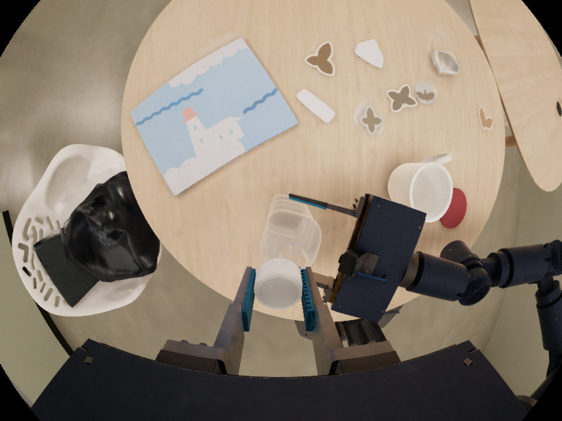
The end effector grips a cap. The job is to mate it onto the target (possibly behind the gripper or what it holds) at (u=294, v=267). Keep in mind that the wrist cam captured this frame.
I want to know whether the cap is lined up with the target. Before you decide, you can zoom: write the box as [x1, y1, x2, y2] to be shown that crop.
[220, 220, 330, 330]
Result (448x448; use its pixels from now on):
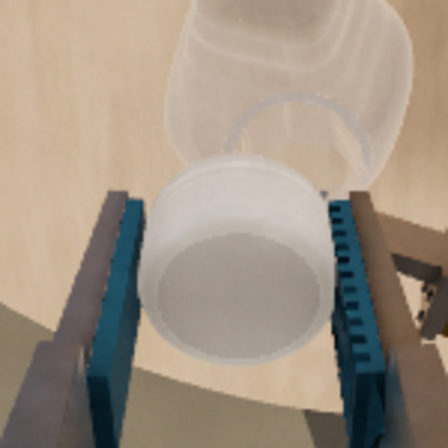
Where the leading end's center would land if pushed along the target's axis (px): (239, 175)
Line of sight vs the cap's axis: 34 deg
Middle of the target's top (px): (302, 194)

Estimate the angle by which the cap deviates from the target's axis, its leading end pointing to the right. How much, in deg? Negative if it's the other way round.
0

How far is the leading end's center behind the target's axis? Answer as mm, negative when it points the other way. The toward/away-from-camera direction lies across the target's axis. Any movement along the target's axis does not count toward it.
-5.4

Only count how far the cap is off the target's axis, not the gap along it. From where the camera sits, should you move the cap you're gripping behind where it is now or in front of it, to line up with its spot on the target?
Behind
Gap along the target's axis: 21.3 mm
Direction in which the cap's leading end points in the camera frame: [-0.01, -0.29, 0.96]
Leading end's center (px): (238, 226)

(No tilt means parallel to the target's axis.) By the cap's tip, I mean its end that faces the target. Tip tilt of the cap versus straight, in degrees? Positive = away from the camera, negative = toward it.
-4°

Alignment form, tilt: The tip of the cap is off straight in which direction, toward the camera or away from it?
The tip is off straight by 4° toward the camera.
